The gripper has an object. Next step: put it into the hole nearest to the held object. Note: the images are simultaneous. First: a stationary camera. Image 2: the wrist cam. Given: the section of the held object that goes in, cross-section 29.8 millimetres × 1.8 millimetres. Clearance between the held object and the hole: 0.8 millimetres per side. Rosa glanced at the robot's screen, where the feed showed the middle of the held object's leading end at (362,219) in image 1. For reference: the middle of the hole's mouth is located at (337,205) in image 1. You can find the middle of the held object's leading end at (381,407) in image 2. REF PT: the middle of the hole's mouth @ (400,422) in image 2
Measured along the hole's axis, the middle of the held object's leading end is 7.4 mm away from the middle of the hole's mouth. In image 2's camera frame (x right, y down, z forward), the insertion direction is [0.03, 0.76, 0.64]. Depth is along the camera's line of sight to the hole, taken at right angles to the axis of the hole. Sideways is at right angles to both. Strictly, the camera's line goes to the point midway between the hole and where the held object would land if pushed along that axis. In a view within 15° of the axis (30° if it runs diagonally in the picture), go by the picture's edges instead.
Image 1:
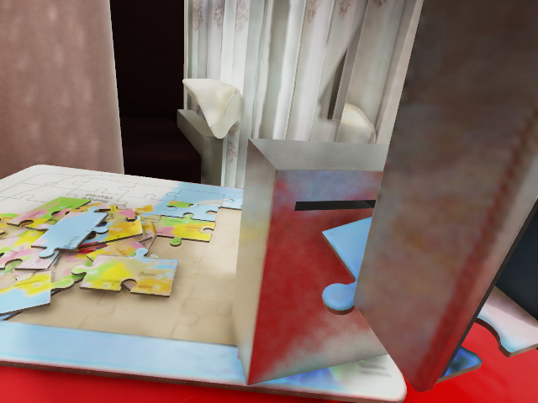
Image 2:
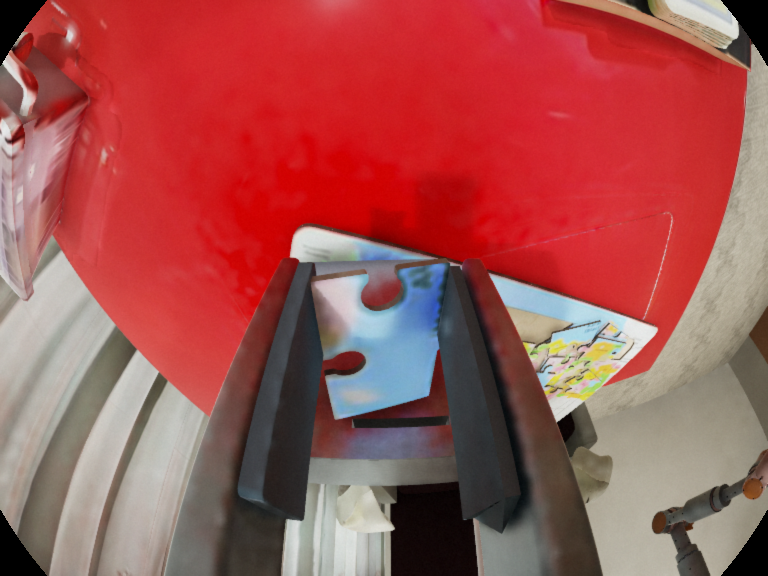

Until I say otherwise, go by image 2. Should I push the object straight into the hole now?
Not yet. Swing the object's rear end 3° left and 4° toward the camera, pivoting on its leading end. Twist it 16° clockwise, as seen from its rear end. Move the object 6.1 mm right and 2.0 mm toward the camera. Then push it straight in.

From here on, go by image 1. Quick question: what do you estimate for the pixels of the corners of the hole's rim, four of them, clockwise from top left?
(296,201), (376,199), (373,208), (294,210)

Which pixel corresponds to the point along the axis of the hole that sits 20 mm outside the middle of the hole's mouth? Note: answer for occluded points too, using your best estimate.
(370,236)

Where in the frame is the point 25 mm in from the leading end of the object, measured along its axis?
(409,271)

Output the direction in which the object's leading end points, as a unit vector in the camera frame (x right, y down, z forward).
[-0.23, -0.49, 0.84]

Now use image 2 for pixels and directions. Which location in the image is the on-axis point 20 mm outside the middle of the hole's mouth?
(402,392)

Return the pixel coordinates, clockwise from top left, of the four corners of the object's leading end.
(333,414), (424,394), (426,398), (334,419)

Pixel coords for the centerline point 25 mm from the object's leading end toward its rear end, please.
(382,355)

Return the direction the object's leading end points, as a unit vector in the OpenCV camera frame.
[-0.02, 0.80, 0.60]

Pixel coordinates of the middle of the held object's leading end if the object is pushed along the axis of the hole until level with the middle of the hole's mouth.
(381,417)

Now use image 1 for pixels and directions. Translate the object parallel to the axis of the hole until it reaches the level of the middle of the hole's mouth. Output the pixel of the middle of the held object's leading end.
(350,209)
